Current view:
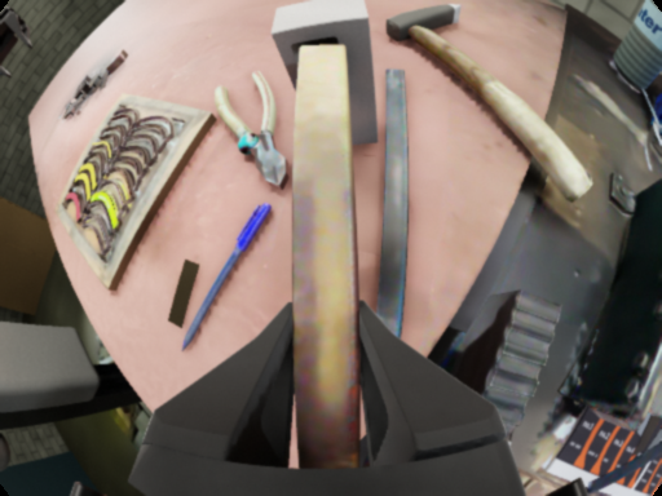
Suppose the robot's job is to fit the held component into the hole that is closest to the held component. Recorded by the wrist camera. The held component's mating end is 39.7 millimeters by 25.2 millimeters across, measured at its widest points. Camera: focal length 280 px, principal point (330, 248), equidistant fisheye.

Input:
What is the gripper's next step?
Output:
Tilt the held component's rear end 4° towards the camera, pivoting on its leading end. Twist it 10° counterclockwise, as seen from its rear end. Move the held component 1.7 mm left and 4.0 mm away from the camera. Then slide it straight in.
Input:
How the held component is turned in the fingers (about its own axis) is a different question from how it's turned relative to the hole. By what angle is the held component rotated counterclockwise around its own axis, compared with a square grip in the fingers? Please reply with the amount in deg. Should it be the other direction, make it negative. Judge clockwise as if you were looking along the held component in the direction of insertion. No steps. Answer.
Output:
0
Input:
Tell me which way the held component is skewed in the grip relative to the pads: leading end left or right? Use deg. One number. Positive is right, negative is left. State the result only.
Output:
0
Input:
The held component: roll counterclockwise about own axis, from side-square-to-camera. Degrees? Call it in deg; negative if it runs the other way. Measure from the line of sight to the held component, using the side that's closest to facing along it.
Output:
1
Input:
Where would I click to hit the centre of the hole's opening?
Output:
(320, 65)
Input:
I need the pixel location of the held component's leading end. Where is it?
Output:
(323, 68)
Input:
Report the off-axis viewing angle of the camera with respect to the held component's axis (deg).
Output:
43
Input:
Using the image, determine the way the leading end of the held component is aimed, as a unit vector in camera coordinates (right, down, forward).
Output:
[-0.02, -0.99, 0.17]
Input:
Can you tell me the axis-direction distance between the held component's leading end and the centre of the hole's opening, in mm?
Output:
7.7
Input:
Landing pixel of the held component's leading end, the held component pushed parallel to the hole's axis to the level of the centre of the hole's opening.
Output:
(323, 60)
